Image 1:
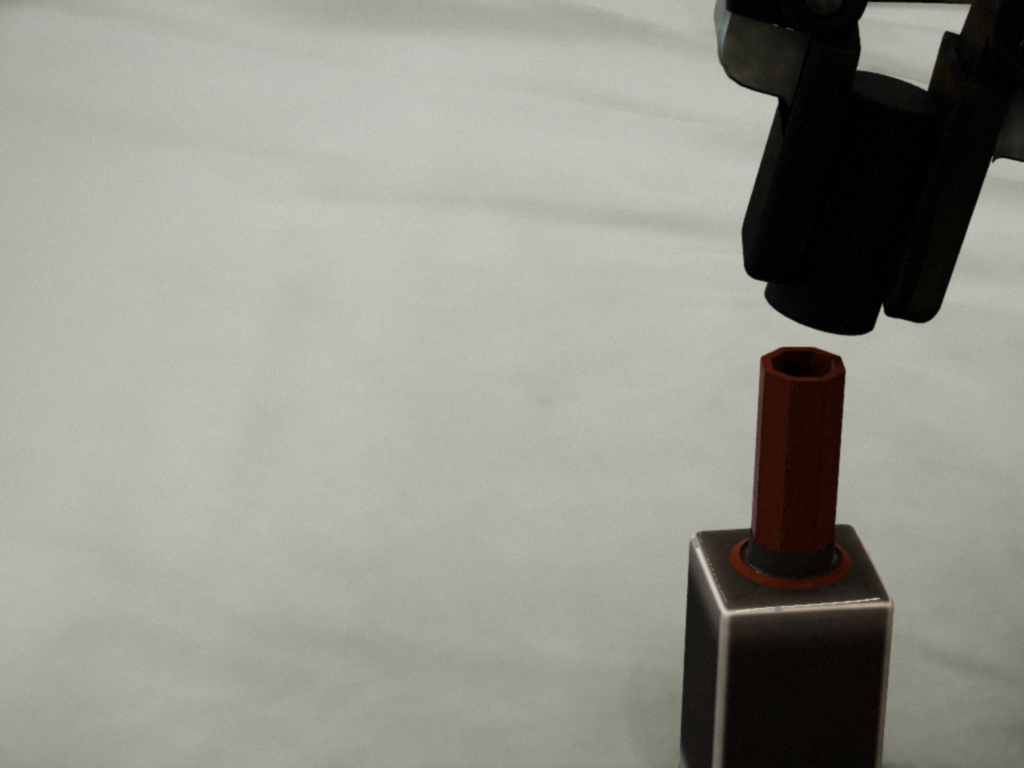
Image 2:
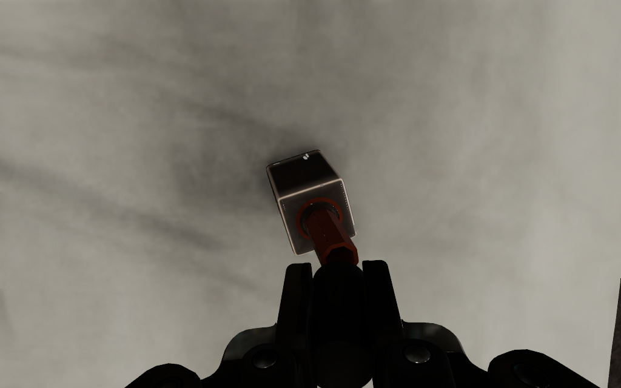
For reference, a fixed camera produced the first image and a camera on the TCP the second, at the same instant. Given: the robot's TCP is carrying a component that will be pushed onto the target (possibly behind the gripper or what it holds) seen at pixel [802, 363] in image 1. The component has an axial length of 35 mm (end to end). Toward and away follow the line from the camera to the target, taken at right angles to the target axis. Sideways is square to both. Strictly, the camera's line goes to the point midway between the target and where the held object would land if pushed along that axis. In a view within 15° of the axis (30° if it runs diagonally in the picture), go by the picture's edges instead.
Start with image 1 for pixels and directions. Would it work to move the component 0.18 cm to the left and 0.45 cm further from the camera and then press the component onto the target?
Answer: Not yet. That move goes the wrong way. Tilt the component's back end 14° to the left and 4° nearer to the camera, pivoting on its leading end. Shift the component 0.18 cm to the left and 0.45 cm nearer to the camera. Then slide it straight on.
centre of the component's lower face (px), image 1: [818, 311]
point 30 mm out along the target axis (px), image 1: [814, 172]
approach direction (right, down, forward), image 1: [-0.02, 0.91, 0.42]
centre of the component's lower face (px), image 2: [339, 283]
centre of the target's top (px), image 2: [340, 259]
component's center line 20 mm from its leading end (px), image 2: [340, 326]
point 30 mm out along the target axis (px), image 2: [368, 314]
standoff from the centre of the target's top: 0.66 cm
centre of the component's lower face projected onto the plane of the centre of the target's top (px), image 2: [334, 272]
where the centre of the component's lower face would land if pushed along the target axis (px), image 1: [816, 352]
